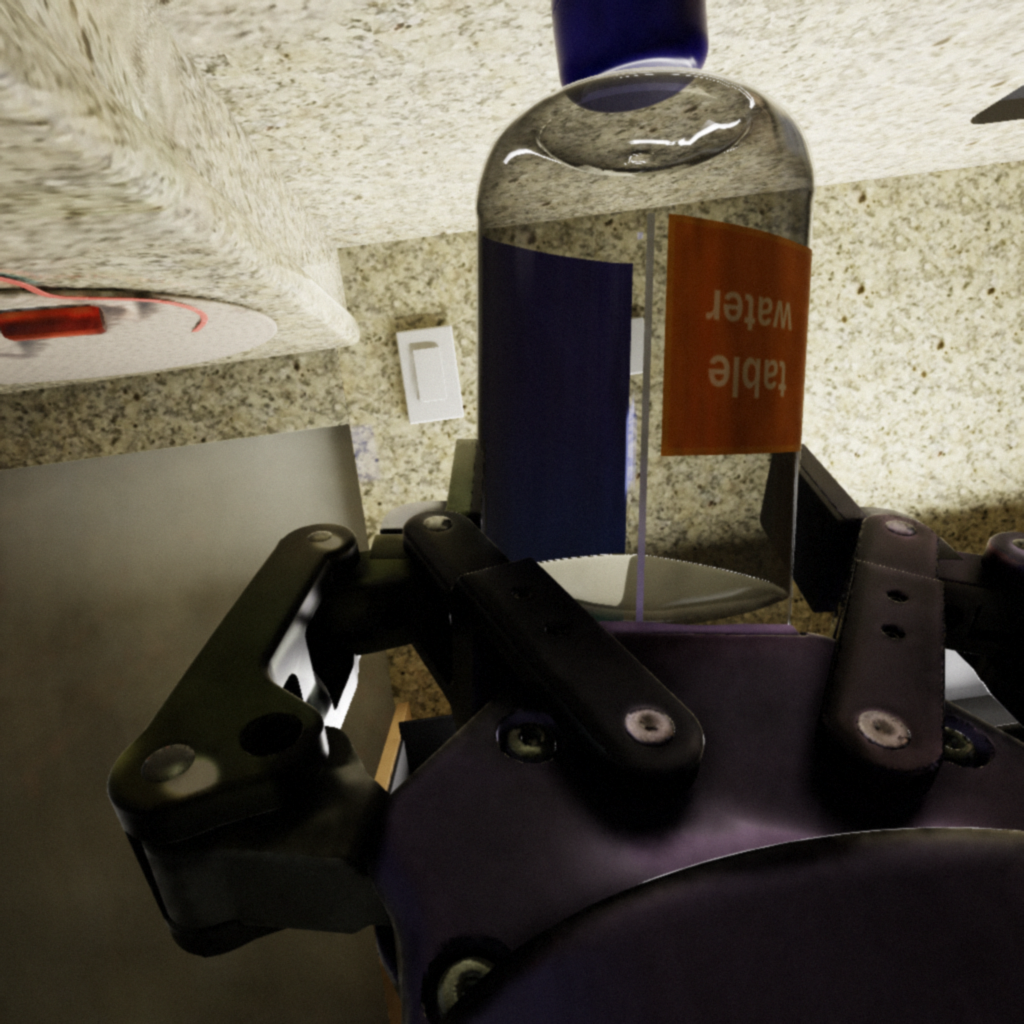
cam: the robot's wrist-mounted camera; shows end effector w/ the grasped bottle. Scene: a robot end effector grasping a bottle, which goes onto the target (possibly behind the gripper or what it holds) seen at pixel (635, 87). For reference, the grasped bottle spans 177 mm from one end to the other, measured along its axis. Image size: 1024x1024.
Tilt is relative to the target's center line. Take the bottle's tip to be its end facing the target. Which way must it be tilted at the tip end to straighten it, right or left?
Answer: left
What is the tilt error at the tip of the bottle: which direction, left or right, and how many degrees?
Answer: Right, 8°
